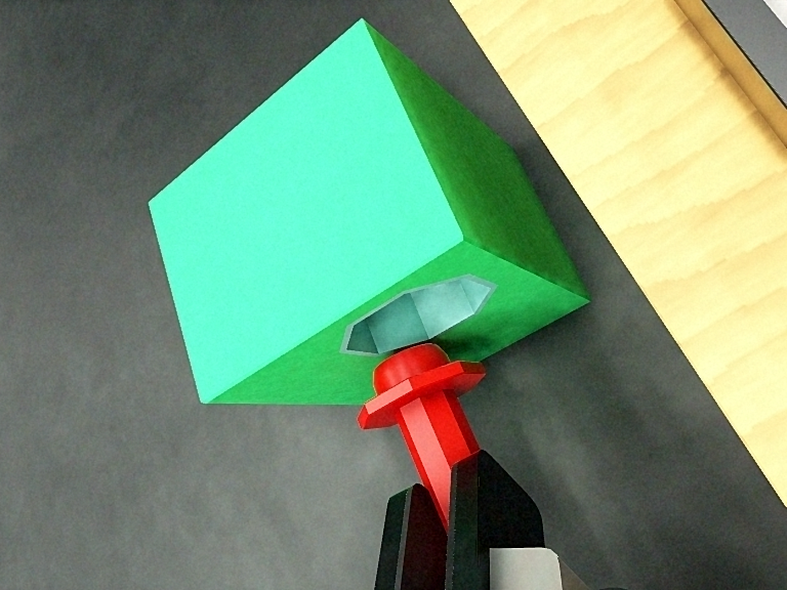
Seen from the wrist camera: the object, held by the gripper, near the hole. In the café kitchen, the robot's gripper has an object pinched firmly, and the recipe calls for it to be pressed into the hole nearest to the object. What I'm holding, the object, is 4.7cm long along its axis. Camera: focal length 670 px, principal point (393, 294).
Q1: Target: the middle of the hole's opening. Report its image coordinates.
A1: (418, 319)

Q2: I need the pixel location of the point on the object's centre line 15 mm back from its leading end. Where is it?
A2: (431, 420)

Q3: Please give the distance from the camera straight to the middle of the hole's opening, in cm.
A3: 13.8 cm

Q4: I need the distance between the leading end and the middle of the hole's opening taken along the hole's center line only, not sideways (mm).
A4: 2.3 mm

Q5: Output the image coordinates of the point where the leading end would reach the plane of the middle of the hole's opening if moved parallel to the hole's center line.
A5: (401, 349)

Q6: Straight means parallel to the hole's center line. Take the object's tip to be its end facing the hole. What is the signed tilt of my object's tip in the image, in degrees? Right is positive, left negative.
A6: -2°

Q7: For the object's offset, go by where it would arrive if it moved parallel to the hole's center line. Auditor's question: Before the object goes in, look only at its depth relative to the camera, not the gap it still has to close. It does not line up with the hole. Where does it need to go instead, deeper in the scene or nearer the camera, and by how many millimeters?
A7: Nearer the camera, 15.8 mm

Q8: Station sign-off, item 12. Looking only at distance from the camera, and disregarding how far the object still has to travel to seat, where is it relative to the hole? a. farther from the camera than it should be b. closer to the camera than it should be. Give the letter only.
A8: a

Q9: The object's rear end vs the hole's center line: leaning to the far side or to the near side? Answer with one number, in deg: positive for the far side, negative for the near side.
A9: 1
